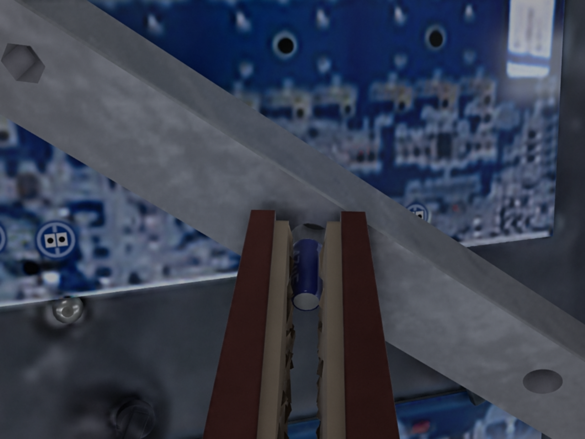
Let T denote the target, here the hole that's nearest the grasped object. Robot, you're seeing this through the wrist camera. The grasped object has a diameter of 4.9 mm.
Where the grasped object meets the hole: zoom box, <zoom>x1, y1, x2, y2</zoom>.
<zoom>240, 190, 380, 330</zoom>
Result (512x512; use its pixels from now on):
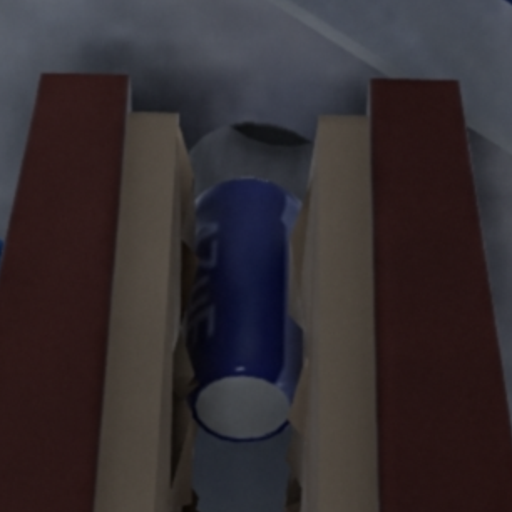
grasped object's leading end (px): [248, 211]
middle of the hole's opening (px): [259, 182]
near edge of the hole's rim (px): [272, 124]
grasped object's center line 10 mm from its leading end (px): [243, 390]
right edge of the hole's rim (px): [335, 199]
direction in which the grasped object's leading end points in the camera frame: [0.04, -0.67, 0.74]
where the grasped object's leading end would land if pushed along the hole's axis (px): [254, 183]
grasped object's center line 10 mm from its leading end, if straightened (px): [211, 376]

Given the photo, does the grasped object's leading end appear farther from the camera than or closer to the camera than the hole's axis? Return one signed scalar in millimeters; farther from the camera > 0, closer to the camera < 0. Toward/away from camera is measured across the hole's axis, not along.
0

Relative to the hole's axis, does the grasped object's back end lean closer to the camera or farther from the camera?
farther

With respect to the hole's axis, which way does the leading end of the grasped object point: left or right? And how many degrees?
left, 7.5°

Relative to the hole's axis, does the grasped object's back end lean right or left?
right
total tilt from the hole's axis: 8.0°
